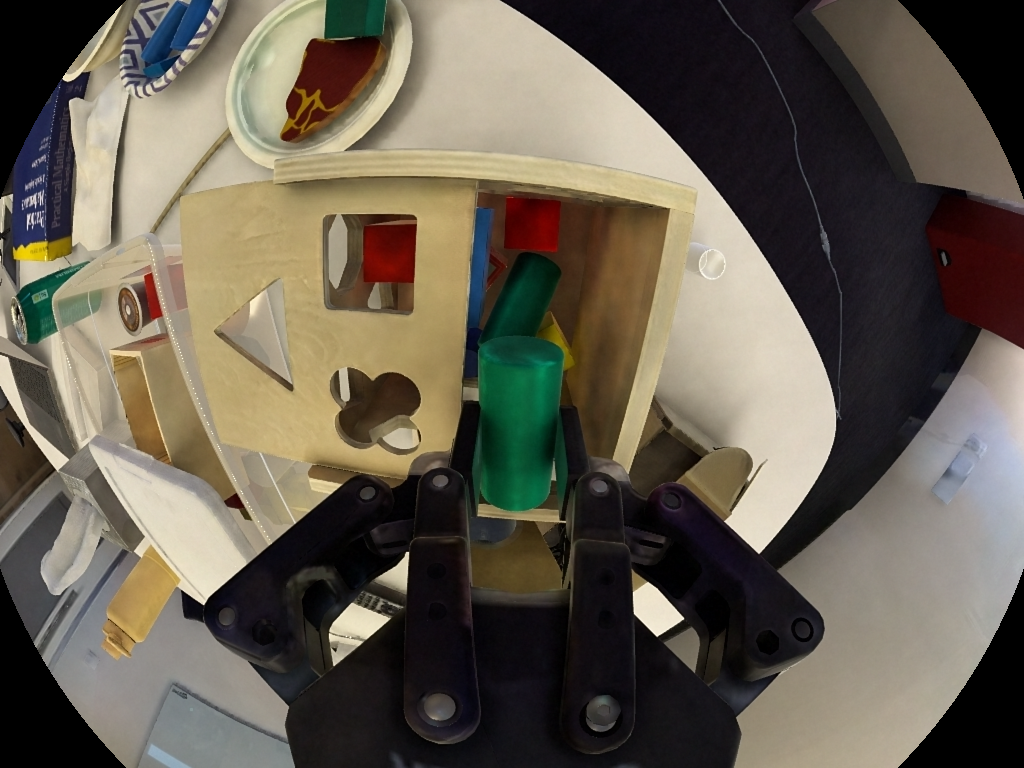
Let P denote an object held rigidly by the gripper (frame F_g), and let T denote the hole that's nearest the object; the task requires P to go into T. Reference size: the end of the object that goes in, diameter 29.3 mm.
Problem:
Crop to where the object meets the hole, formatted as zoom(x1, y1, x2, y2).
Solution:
zoom(370, 280, 720, 630)
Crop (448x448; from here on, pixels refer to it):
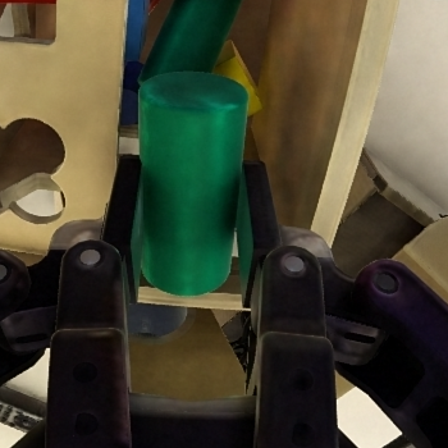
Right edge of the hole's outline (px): (188, 311)
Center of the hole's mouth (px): (148, 306)
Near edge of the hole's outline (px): (143, 336)
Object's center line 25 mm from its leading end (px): (188, 201)
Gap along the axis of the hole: 38.4 mm
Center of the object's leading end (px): (185, 265)
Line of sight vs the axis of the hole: 43°
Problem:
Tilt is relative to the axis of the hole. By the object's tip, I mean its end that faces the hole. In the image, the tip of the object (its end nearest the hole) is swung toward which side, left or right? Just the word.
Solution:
right
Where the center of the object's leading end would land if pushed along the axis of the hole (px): (174, 340)
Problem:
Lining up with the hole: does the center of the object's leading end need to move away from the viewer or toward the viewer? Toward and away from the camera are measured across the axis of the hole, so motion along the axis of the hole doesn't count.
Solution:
Away
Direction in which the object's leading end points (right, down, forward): [-0.03, 0.90, 0.44]
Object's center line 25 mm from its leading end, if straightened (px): (195, 202)
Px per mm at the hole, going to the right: 2.5
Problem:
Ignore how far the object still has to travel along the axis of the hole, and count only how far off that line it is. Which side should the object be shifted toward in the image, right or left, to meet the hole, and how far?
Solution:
Left, 11.4 mm
